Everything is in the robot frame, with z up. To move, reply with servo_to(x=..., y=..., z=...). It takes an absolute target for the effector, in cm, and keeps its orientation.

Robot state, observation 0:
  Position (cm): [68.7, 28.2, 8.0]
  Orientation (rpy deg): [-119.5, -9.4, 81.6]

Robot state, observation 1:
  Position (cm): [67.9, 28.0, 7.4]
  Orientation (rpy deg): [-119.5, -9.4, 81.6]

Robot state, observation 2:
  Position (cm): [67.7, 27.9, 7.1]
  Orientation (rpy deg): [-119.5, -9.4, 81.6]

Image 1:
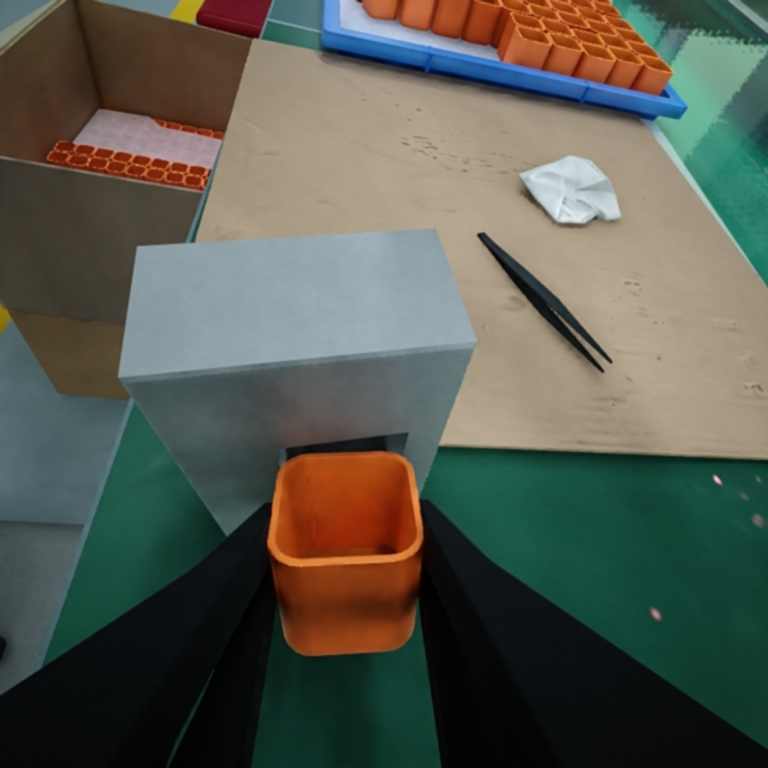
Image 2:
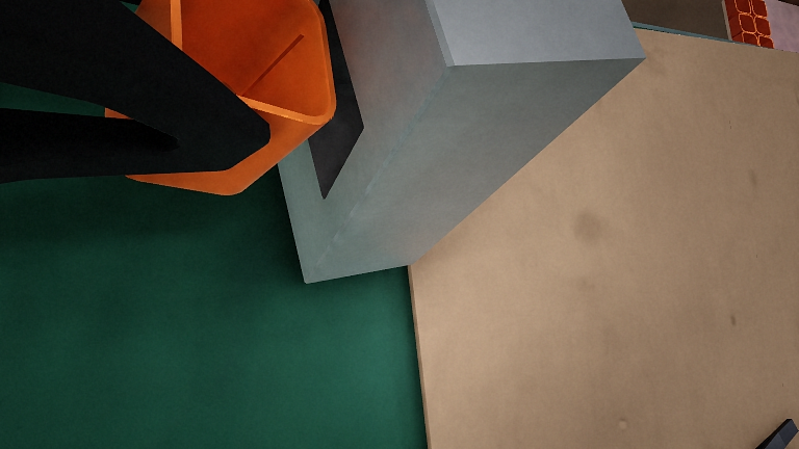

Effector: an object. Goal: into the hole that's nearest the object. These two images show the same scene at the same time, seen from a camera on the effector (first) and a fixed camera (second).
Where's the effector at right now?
[67.7, 27.9, 7.1]
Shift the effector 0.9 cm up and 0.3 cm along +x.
servo_to(x=68.0, y=27.9, z=8.0)
